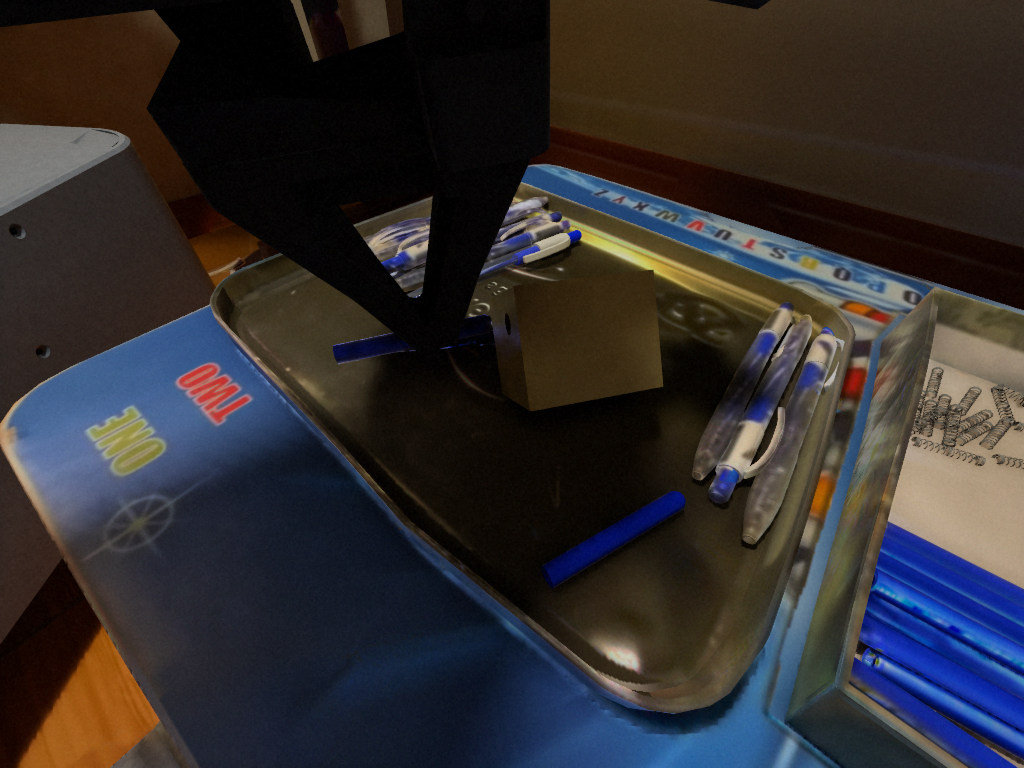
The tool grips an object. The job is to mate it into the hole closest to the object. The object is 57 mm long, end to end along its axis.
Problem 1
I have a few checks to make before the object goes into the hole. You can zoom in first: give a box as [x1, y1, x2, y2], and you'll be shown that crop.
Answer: [440, 290, 540, 390]
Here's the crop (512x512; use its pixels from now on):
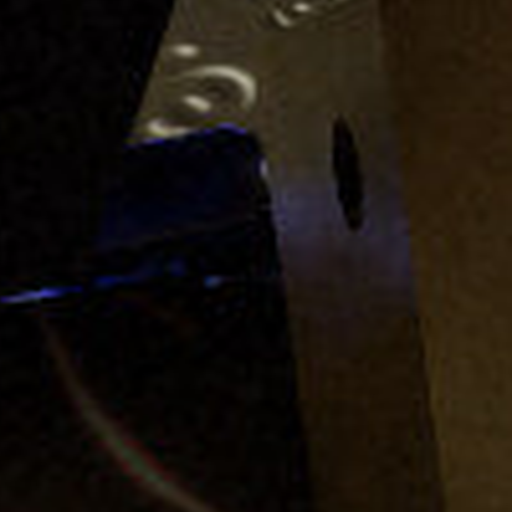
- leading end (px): (264, 167)
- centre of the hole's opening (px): (347, 174)
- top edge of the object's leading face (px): (255, 123)
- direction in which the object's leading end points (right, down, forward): [0.96, -0.23, 0.16]
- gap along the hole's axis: 3.8 mm
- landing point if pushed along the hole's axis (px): (314, 160)
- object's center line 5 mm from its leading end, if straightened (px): (198, 176)
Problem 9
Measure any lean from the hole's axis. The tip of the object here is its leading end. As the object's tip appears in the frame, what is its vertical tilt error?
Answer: Tip tilted up
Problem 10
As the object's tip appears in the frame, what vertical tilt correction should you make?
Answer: Tip tilted down
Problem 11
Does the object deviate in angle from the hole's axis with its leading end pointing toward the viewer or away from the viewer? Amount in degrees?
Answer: 3° toward
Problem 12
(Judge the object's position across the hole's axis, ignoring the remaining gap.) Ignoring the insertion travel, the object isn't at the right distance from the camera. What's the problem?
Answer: It's too far from the camera.
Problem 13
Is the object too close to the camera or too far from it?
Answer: Too far
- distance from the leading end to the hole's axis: 9.9 mm
